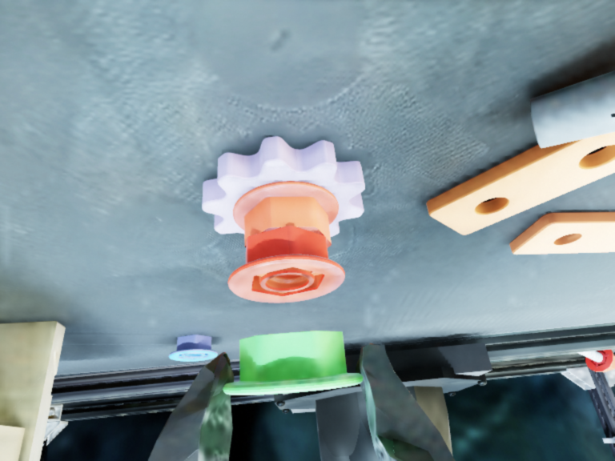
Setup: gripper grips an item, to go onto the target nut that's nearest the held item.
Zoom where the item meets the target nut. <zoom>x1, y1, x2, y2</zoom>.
<zoom>150, 160, 400, 410</zoom>
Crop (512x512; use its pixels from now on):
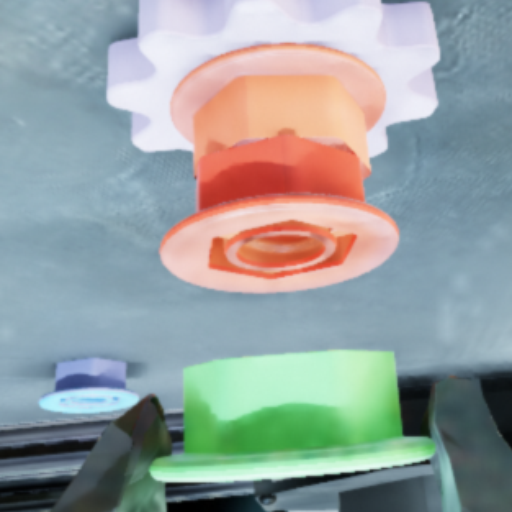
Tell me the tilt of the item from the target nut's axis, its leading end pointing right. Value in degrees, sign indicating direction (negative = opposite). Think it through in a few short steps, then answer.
Leading end at [288, 359]
10 mm back along its center line: [293, 443]
If it were straight, that would be at [294, 442]
The difference has a component of 0.9 px left
At about 8.23 px/mm, that's 0.9 / 8.23 = 0.1 mm
Its back end leans asin(0.1 / 10) = 1° that way, so its leading end points right
=> 1
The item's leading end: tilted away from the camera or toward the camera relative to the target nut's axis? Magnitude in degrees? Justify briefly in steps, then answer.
Leading end at [288, 359]
10 mm back along its center line: [293, 443]
If it were straight, that would be at [294, 442]
The difference has a component of 2.3 px away from the camera
At about 1.3 px/mm, that's 2.3 / 1.3 = 1.8 mm
Its back end leans asin(1.8 / 10) = 10° that way, so its leading end points toward the camera
=> toward, 10°
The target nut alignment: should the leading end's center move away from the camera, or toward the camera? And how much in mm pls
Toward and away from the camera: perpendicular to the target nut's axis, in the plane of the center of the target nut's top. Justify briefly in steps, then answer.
Leading end at [288, 359], target nut at [281, 256]
Gap along the axis ≈ 17.3 mm
Pushed straight on, it lands at [279, 232]
Its miss has a component of 24.1 px toward the camera
Scale that way ≈ 2.62 px/mm
Offset = 24.1 / 2.62 = 9.2 mm
=> away, 9.2 mm
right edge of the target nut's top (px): [400, 246]
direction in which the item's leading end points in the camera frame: [-0.07, -0.95, 0.30]
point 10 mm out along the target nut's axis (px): [285, 323]
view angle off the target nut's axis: 69°
